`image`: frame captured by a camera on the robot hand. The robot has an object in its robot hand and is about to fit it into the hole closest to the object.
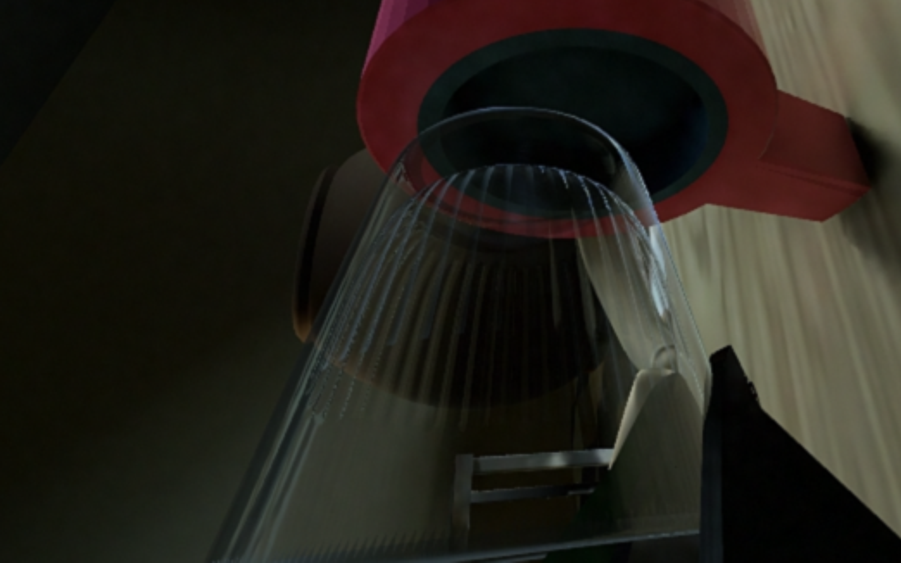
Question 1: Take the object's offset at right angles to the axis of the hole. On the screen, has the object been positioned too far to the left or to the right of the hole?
It has been positioned too far to the left.

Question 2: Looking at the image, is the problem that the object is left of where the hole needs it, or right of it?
It's left of it.

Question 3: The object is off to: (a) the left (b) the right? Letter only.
a

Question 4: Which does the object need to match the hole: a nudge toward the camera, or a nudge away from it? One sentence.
It needs a nudge toward the camera.

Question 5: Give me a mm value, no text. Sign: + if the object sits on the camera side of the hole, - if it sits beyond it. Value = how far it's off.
-4.9

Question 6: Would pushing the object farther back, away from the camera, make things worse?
Yes
